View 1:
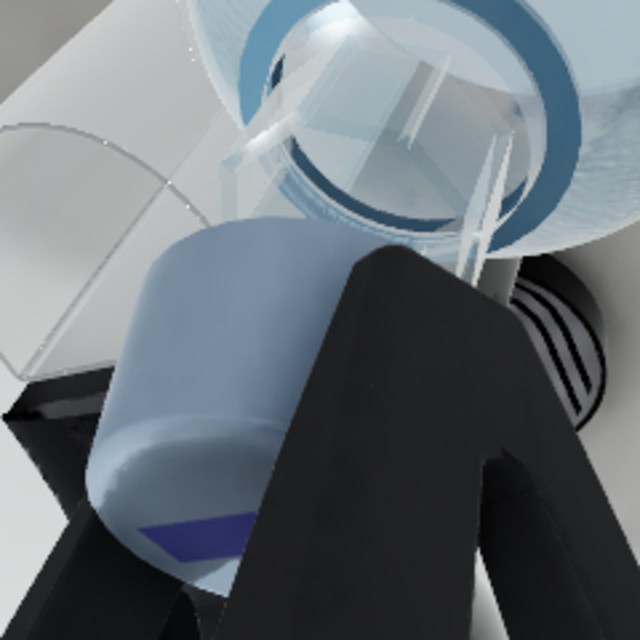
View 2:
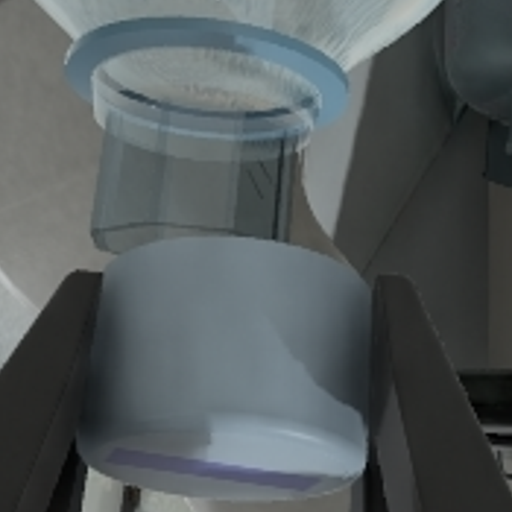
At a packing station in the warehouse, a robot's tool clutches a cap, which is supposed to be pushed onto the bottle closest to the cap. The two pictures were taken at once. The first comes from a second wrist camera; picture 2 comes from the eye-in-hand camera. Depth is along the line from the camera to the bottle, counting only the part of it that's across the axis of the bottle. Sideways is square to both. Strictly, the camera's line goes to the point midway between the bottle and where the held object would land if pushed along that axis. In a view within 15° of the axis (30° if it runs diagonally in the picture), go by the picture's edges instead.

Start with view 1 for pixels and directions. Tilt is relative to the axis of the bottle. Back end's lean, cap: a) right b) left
a

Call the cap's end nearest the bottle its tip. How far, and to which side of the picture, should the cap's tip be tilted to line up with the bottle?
11.4° to the right

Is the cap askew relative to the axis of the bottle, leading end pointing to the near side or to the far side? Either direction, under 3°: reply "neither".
Near side

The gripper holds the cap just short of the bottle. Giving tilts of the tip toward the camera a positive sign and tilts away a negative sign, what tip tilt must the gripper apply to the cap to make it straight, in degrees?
-5.8°

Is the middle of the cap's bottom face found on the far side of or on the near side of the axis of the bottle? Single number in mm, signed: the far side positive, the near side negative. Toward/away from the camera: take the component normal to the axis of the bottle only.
7.0

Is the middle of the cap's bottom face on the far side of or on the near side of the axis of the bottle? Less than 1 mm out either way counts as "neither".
Far side
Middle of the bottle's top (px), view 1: [344, 235]
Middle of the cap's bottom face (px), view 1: [309, 344]
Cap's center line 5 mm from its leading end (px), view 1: [299, 395]
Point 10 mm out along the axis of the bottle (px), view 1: [304, 314]
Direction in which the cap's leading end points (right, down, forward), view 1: [0.15, -0.79, 0.60]
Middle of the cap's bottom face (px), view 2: [236, 298]
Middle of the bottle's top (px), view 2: [189, 249]
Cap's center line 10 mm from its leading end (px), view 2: [228, 392]
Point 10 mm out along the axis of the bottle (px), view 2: [179, 341]
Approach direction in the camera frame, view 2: [0.07, -0.93, 0.37]
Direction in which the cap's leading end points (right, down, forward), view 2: [0.04, -0.83, 0.56]
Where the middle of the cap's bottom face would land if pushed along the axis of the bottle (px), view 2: [241, 244]
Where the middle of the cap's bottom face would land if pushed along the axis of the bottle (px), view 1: [331, 300]

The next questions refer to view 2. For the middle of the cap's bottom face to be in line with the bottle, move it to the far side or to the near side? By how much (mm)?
4.4 mm to the far side

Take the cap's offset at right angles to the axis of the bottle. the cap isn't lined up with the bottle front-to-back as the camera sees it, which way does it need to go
back, away from the camera

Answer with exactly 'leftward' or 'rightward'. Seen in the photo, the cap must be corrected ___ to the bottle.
leftward

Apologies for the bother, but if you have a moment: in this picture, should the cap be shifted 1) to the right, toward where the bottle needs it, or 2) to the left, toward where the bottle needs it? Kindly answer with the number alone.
2

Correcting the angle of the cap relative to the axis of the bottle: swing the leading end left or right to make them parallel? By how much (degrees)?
0.2° left

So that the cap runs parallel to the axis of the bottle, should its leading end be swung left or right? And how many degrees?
0.2° left
